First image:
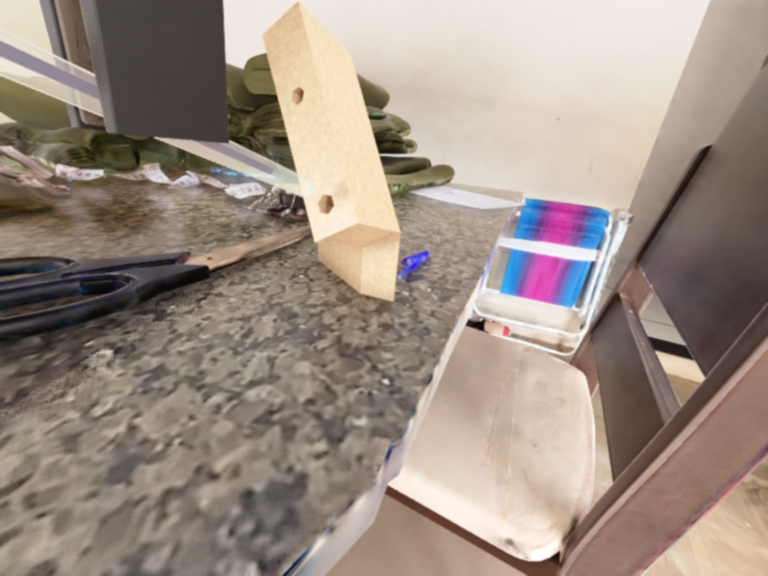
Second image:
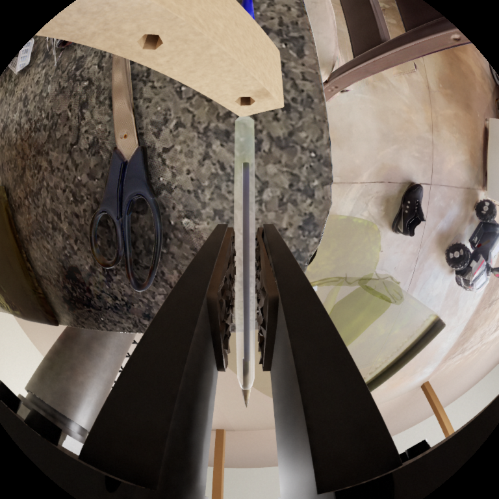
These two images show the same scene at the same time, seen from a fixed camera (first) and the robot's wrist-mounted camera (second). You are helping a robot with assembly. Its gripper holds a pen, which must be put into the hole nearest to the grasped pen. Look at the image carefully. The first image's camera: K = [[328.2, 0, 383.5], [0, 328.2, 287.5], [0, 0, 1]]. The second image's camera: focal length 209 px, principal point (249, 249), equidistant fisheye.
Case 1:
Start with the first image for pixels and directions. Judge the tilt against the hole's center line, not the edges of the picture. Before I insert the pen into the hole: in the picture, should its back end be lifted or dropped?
Dropped

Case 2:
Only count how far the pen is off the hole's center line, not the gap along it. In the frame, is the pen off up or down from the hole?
up
